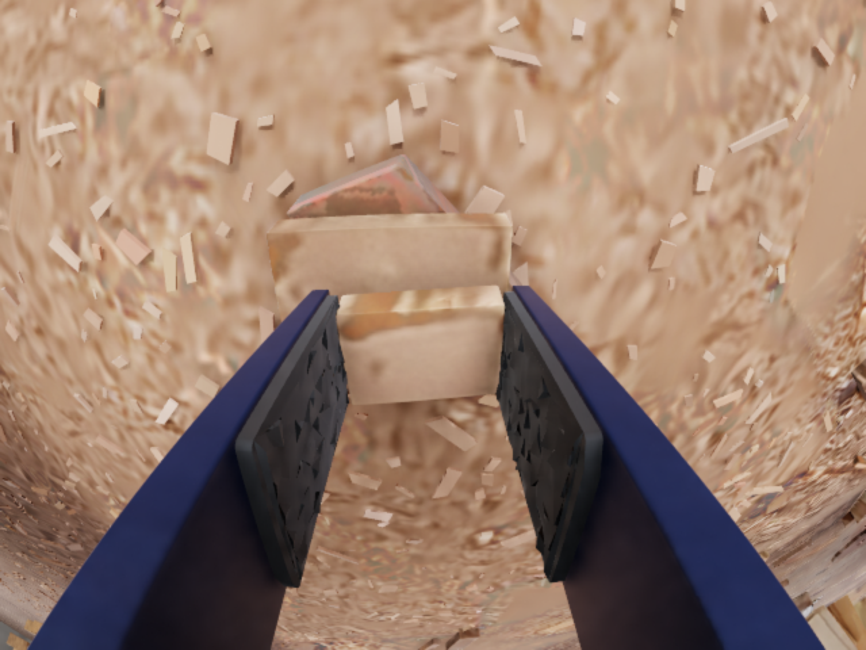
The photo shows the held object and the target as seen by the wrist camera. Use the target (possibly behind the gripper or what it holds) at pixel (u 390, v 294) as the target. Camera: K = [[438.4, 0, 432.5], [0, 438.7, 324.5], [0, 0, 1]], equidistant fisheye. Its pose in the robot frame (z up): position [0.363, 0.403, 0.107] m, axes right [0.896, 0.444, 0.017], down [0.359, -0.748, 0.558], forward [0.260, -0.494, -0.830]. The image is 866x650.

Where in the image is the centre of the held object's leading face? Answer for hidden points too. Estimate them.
[422, 337]
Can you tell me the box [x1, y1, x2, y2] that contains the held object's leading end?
[338, 284, 498, 383]
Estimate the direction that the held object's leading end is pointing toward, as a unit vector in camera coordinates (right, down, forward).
[-0.02, -0.53, 0.85]
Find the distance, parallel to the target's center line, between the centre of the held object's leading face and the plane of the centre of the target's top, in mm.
8.3 mm
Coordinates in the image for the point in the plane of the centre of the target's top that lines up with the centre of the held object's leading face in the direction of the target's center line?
[422, 317]
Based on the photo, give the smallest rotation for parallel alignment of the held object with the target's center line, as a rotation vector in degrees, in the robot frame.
[2, 1, 0]
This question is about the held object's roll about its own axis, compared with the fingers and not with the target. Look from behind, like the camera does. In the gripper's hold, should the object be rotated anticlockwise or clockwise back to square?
It should be rotated clockwise by 3 degrees.
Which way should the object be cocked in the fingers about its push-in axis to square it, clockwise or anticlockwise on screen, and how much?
clockwise, 3°
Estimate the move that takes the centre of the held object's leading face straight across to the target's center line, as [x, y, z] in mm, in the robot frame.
[-9.2, 2.2, 0.0]
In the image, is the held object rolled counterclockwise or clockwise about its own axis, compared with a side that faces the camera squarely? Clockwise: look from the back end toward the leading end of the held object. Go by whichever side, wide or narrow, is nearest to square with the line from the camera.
Counterclockwise
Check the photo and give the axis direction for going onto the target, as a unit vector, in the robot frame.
[0.00, 0.00, -1.00]
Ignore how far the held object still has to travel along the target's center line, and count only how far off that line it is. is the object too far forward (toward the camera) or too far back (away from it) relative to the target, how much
too far back, 5.4 mm
